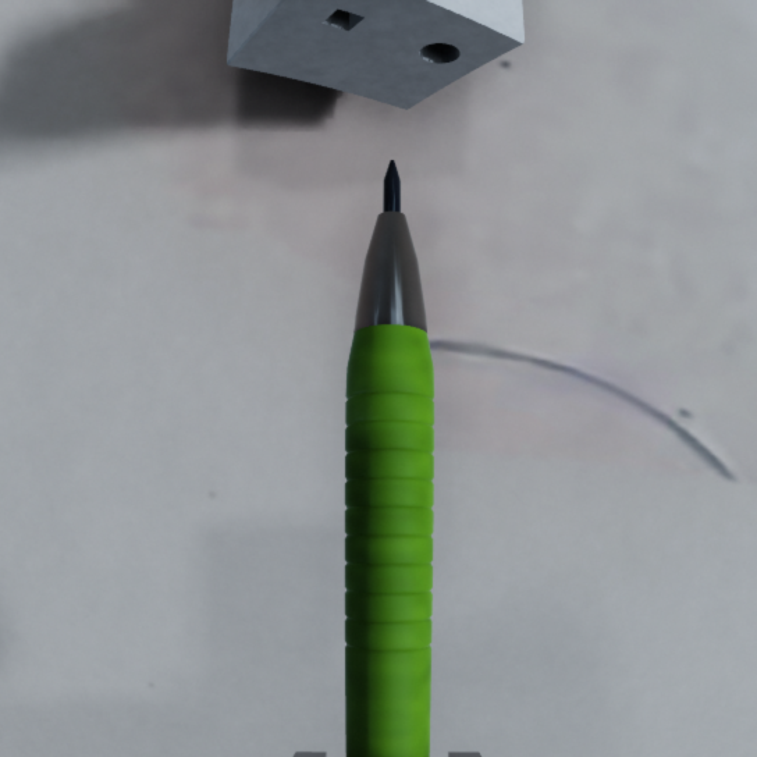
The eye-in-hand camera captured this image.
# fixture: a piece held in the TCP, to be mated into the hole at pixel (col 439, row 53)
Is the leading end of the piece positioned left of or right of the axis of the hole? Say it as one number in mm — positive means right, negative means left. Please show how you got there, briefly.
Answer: Leading end at (392, 161), hole at (439, 53)
Gap along the axis ≈ 18.4 mm
Pushed straight in, it lands at (393, 43)
Its miss has a component of 46.3 px left
Scale that way ≈ 8.19 px/mm
Offset = 46.3 / 8.19 = 5.7 mm
=> -5.7
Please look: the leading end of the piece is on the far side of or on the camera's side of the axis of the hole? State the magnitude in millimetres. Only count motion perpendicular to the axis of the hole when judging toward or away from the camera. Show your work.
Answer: Leading end at (392, 161), hole at (439, 53)
Gap along the axis ≈ 18.4 mm
Pushed straight in, it lands at (393, 43)
Its miss has a component of 9.2 px towards the camera
Scale that way ≈ 4.07 px/mm
Offset = 9.2 / 4.07 = 2.3 mm
=> camera's side, 2.3 mm
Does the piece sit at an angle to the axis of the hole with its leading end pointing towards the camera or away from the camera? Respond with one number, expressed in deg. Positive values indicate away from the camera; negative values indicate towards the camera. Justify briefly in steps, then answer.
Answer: Leading end at (392, 161)
50 mm back along its center line: (386, 575)
If it were straight, that would be at (389, 571)
The difference has a component of 5.2 px towards the camera
At about 1.25 px/mm, that's 5.2 / 1.25 = 4.2 mm
Its tail end leans asin(4.2 / 50) = 5° that way, so its leading end points away from the camera
=> 5
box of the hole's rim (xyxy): [419, 43, 460, 63]
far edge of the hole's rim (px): (439, 63)
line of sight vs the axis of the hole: 55°
